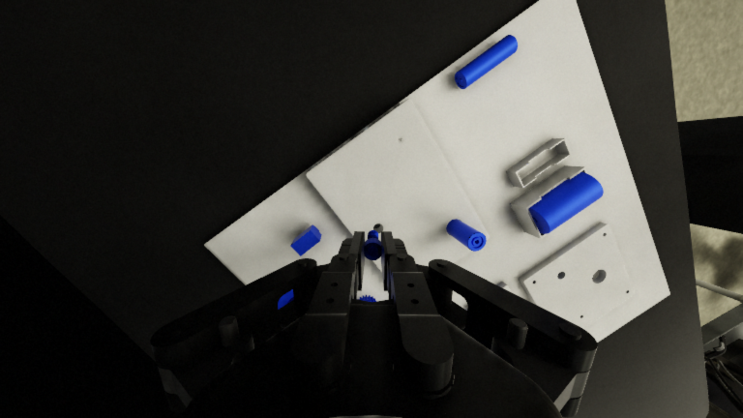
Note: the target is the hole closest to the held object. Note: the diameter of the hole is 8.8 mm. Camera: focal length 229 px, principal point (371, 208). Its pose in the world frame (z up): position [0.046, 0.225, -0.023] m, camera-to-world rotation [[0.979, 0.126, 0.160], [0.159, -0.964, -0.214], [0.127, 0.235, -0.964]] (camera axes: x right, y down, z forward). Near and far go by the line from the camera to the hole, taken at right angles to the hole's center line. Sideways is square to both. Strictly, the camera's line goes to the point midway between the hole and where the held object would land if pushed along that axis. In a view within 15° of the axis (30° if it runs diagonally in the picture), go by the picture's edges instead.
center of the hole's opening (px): (378, 228)
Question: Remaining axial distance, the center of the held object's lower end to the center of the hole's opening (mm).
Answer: Can't tell exactly from this far: probably 17 to 39 mm. A closer look would help.
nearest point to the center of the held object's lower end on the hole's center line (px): (384, 240)
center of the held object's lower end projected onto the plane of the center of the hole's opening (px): (368, 223)
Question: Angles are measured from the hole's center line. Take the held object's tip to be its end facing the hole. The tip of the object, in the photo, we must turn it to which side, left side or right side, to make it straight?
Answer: left
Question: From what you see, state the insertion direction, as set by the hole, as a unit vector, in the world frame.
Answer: [0.00, 0.00, -1.00]
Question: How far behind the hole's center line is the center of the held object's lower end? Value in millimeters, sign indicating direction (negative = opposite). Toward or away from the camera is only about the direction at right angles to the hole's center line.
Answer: -8
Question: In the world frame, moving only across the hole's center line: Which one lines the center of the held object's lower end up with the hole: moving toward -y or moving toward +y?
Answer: -y
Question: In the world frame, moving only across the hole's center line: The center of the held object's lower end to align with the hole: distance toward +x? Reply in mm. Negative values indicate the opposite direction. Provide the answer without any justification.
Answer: 9
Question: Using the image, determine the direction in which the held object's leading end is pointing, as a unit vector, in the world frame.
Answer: [0.13, 0.05, -0.99]
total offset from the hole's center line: 10 mm
